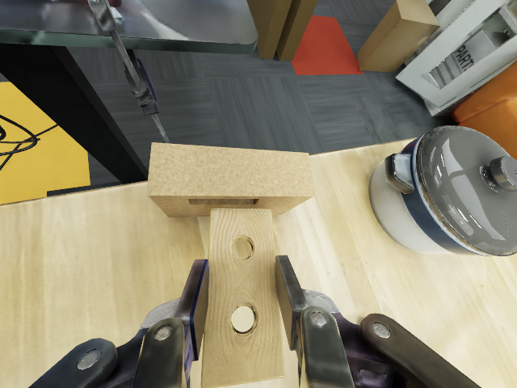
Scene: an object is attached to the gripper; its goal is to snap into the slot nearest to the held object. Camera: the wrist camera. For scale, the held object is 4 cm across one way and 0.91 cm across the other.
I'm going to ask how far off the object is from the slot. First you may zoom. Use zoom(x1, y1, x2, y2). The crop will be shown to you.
zoom(110, 108, 390, 388)
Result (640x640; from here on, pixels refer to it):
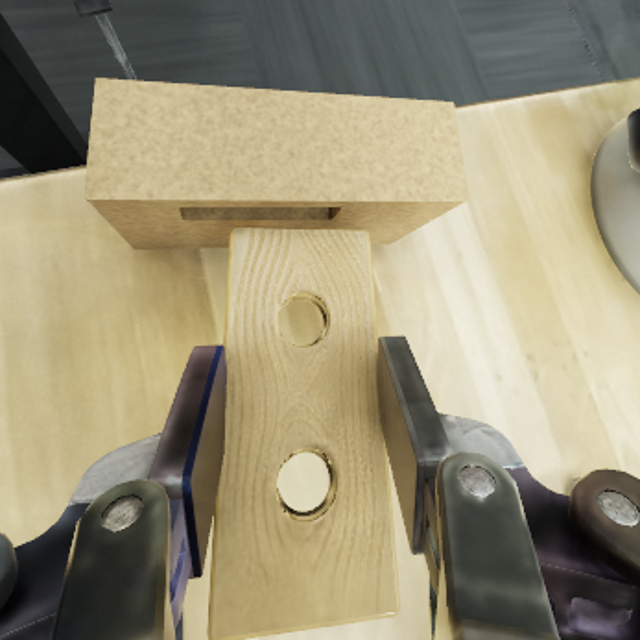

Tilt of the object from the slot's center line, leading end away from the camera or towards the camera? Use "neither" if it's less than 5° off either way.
Away

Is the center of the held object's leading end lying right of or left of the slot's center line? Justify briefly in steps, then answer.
Leading end at (300, 231), slot at (262, 214)
Gap along the axis ≈ 5.5 mm
Pushed straight in, it lands at (299, 213)
Its miss has a component of 36.9 px right
Scale that way ≈ 3.4 px/mm
Offset = 36.9 / 3.4 = 10.9 mm
Answer: Right

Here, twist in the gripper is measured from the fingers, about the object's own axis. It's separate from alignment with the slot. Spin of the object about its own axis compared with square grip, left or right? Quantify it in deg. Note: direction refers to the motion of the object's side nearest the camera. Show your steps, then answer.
Across its leading end, its midline runs from (230, 230) to (365, 232)
Square in the fingers, that would run from (231, 233) to (366, 230)
So it's rolled about 7° right
Answer: 7° right

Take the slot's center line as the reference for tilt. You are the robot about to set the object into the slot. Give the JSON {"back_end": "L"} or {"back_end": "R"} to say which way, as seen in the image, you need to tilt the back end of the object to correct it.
{"back_end": "R"}

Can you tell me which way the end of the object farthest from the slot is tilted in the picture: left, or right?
Left

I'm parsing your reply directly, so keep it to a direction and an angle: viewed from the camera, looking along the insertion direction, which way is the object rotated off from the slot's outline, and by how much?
counterclockwise 3°
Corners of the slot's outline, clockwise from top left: (178, 207), (343, 207), (331, 219), (182, 220)
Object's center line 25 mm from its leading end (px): (301, 317)
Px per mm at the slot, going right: 3.5
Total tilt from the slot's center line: 9°
